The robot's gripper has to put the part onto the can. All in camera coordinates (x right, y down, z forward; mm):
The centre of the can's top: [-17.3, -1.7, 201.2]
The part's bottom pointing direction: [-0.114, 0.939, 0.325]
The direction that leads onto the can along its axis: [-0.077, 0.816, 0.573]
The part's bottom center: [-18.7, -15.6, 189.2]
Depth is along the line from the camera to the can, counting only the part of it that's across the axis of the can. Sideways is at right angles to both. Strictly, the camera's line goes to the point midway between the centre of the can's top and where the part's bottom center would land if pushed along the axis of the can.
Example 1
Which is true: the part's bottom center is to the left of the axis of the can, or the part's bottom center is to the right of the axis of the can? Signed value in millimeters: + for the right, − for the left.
-2.9
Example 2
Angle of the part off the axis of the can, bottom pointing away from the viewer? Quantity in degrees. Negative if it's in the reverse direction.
-15.8
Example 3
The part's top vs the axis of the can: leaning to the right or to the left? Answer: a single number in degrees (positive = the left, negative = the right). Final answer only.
-3.2
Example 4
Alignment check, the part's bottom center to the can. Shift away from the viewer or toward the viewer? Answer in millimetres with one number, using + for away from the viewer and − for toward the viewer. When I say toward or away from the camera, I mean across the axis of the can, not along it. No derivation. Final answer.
+1.7
